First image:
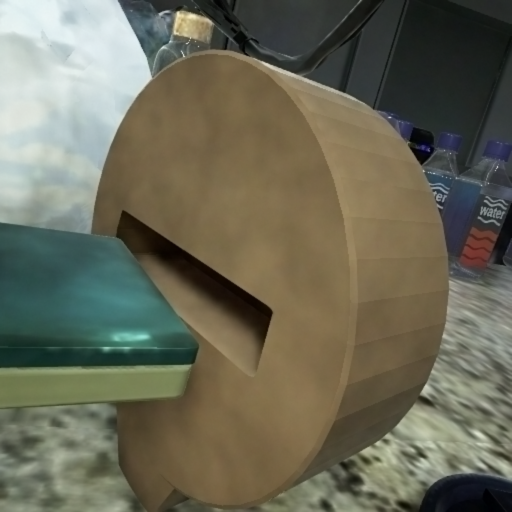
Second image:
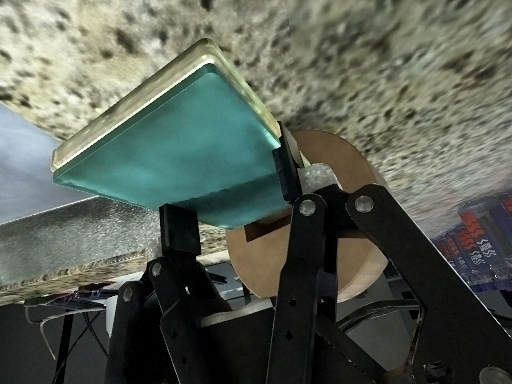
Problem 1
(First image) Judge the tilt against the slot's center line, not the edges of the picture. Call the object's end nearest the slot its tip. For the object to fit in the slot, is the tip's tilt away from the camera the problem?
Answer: No
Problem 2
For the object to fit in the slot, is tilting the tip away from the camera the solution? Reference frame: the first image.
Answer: Yes
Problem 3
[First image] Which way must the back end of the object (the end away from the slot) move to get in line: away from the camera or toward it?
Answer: Toward it
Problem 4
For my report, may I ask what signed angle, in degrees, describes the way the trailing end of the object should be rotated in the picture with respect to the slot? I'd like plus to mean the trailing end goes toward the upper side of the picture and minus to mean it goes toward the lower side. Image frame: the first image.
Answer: -8.1°
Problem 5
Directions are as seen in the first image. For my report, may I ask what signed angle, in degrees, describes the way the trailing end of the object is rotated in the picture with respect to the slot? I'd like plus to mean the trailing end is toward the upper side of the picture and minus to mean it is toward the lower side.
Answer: +8.1°
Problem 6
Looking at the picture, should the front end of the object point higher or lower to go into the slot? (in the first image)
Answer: higher
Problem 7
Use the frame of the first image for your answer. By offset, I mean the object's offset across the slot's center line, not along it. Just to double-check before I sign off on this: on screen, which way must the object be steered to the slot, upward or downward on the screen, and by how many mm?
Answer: Upward, 6 mm
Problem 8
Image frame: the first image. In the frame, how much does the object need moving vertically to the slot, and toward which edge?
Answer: 6 mm, toward the top edge
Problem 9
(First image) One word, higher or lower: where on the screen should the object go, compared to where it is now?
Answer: higher
